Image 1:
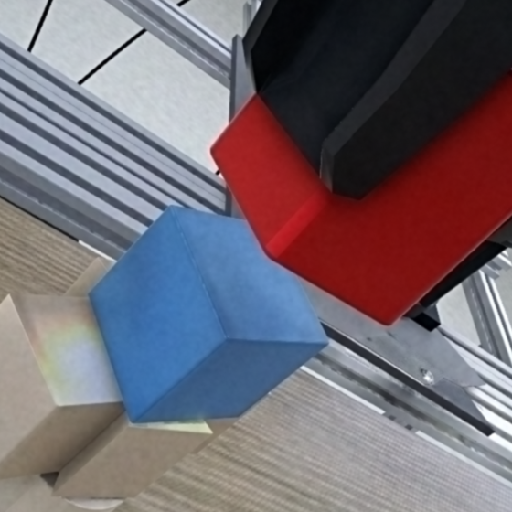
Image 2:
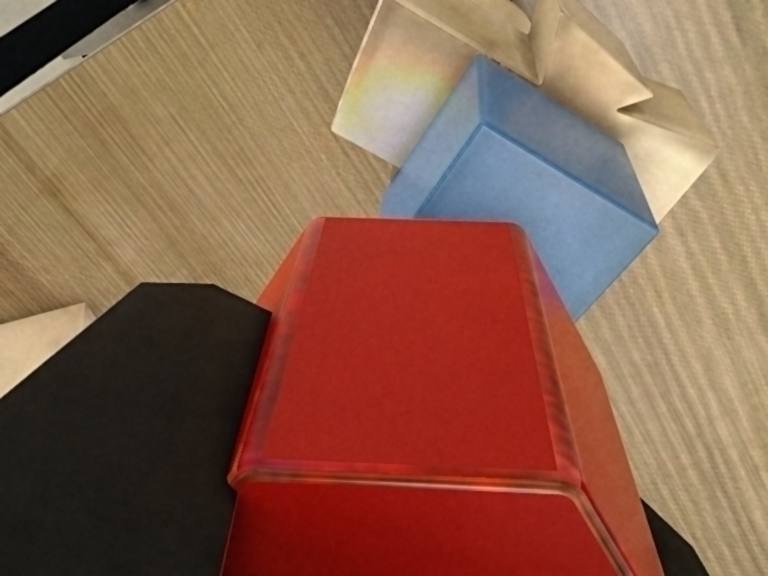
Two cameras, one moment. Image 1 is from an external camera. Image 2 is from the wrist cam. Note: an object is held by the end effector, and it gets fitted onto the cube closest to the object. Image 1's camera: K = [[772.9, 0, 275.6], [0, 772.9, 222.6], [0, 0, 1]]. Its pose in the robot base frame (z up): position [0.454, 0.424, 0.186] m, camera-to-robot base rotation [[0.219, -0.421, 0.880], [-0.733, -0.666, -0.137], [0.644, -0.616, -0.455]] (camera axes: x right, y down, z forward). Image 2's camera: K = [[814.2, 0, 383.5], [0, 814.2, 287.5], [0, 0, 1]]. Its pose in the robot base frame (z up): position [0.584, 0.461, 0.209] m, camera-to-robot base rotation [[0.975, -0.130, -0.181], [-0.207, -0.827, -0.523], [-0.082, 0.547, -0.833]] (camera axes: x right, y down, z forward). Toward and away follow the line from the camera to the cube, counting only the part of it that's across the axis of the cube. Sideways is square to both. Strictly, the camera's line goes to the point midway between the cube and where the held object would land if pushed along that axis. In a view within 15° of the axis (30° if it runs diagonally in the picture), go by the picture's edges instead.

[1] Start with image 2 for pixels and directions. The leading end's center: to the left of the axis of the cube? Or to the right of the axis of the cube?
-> left
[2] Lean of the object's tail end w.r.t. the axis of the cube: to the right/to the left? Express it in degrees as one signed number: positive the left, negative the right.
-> -2
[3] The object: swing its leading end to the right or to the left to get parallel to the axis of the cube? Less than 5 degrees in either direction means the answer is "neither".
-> neither
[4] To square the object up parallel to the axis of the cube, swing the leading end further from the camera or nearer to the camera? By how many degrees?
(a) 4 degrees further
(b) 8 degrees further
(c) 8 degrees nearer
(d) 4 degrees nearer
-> d
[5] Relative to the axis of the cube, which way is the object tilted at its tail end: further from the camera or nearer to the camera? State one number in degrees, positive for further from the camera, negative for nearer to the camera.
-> -4
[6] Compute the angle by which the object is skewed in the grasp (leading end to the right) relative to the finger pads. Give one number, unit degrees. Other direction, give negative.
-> 1
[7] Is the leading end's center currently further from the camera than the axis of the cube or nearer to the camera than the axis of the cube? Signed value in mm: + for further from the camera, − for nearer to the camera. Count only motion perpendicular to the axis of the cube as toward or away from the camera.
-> 0
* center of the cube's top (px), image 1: (252, 274)
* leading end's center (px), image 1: (317, 221)
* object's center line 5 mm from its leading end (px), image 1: (336, 200)
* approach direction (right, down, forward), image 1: [-0.64, 0.62, 0.45]
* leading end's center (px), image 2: (410, 365)
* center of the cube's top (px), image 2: (508, 259)
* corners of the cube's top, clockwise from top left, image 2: (481, 119), (664, 231), (529, 376), (363, 286)
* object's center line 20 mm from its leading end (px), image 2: (406, 482)
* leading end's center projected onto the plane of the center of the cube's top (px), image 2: (419, 262)
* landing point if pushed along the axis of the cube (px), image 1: (229, 302)
